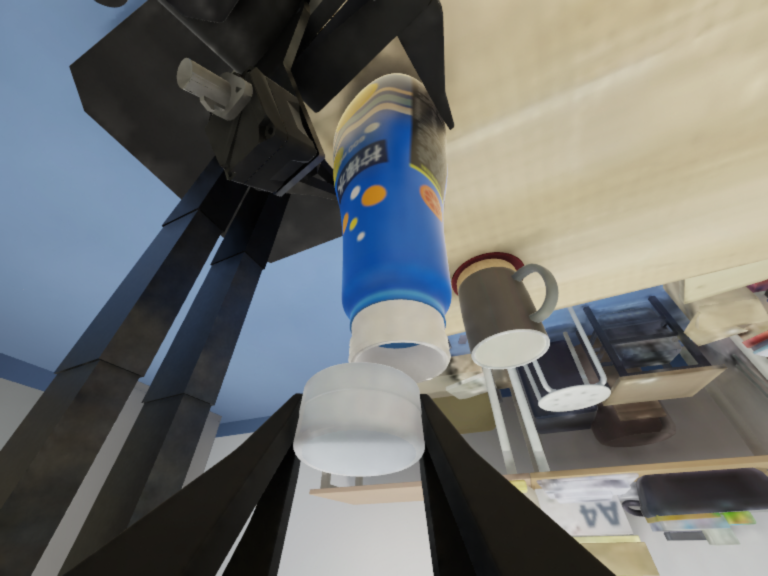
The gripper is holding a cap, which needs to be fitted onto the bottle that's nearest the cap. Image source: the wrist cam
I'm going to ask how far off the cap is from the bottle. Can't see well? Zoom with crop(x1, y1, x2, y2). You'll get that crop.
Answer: crop(210, 260, 500, 550)
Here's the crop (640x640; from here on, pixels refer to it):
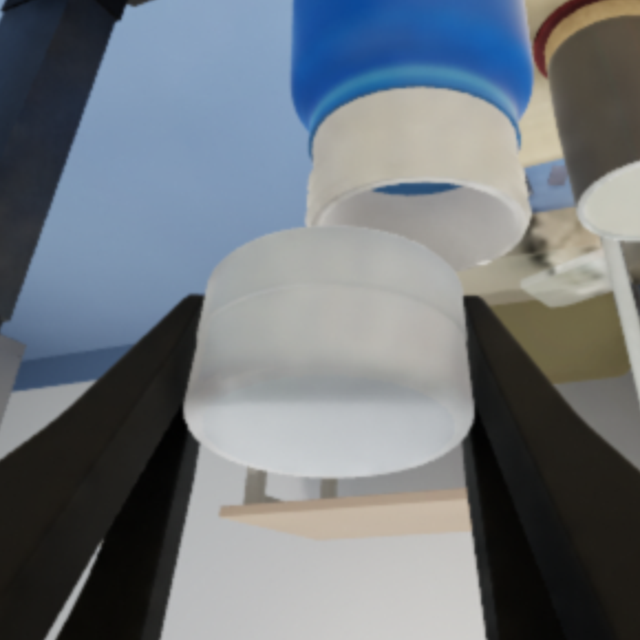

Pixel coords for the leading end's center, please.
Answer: (336, 298)

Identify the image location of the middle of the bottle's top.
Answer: (418, 232)

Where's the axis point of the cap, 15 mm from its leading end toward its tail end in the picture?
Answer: (331, 393)

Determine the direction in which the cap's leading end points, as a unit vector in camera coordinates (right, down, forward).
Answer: [-0.01, -0.65, 0.76]

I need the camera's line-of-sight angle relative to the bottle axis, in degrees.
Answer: 64

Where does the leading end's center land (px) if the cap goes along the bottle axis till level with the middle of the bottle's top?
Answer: (337, 263)

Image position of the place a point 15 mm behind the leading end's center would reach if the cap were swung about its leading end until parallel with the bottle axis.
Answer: (332, 398)

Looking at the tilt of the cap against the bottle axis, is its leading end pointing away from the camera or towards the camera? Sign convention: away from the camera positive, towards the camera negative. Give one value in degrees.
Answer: 8

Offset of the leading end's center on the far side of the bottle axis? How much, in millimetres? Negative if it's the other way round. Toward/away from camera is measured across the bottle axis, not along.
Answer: 11.0

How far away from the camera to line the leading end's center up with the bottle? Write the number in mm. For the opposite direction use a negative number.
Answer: -11.0
